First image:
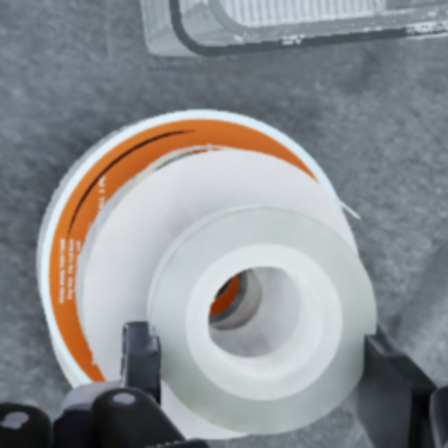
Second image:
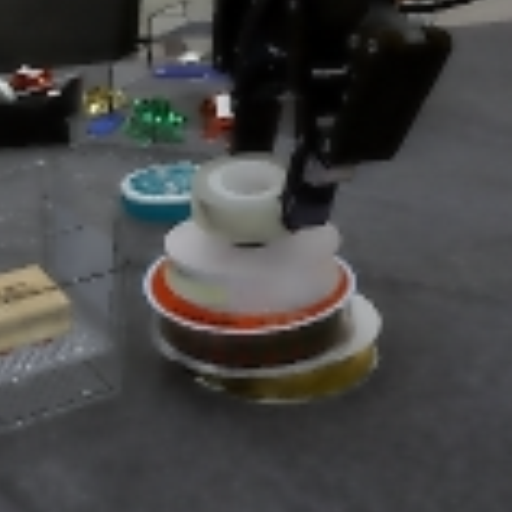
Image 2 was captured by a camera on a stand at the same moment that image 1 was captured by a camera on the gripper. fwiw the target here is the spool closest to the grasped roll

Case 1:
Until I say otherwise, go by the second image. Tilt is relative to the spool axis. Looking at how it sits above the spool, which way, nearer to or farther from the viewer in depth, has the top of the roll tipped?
Toward the viewer

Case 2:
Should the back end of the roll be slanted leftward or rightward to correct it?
It should be slanted leftward.

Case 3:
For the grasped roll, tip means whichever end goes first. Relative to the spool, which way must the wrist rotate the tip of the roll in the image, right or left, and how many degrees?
Right, 2 degrees
